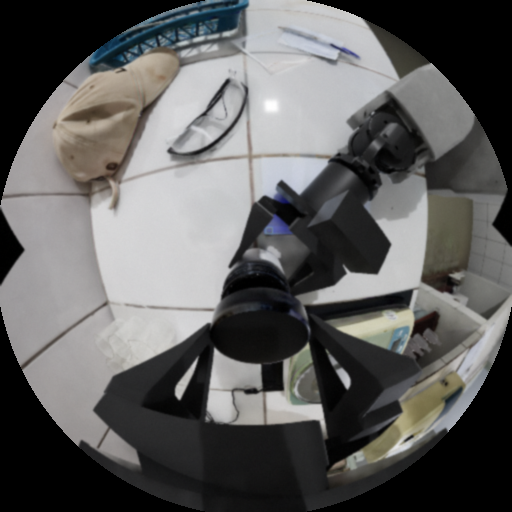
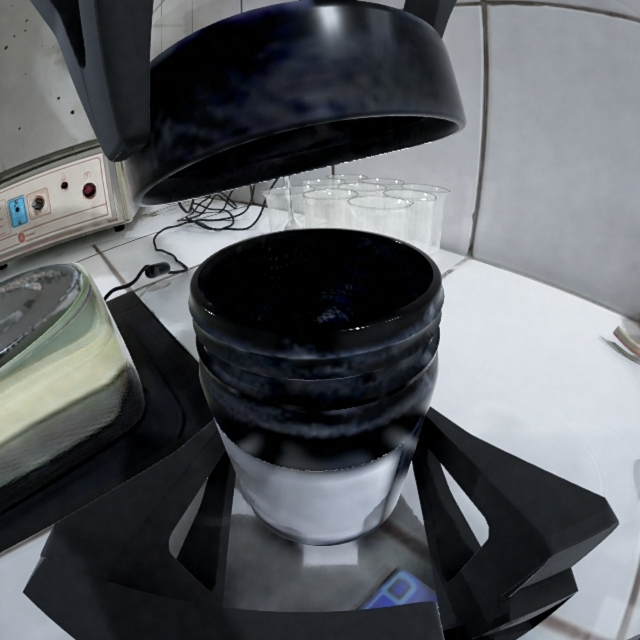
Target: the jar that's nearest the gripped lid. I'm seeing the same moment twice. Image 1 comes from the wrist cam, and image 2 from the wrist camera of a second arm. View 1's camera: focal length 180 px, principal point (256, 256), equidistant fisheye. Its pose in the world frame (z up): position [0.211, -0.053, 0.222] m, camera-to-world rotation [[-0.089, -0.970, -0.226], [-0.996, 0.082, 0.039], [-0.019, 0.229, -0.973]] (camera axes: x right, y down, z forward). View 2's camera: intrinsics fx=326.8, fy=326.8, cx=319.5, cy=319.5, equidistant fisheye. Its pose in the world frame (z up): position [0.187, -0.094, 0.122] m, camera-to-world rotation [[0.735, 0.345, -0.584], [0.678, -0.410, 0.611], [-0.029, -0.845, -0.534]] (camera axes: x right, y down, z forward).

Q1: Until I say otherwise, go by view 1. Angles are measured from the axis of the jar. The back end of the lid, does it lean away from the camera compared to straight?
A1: Yes
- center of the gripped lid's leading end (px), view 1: (259, 323)
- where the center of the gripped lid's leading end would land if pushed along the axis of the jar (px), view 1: (259, 306)
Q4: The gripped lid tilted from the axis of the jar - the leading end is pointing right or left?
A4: left
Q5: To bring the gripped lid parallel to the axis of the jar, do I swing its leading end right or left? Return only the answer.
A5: right
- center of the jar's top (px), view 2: (314, 261)
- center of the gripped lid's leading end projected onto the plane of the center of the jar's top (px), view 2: (304, 266)
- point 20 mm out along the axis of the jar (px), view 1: (254, 321)
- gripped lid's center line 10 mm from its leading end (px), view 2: (287, 115)
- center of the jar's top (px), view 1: (255, 307)
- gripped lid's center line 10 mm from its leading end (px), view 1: (260, 334)
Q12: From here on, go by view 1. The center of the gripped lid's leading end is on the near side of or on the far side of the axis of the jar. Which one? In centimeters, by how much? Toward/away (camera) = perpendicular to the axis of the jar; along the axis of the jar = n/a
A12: near side, 0.1 cm
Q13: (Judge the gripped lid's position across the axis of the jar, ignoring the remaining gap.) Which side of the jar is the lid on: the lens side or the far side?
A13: the lens side
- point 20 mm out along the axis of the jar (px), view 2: (310, 173)
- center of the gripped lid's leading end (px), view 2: (299, 160)
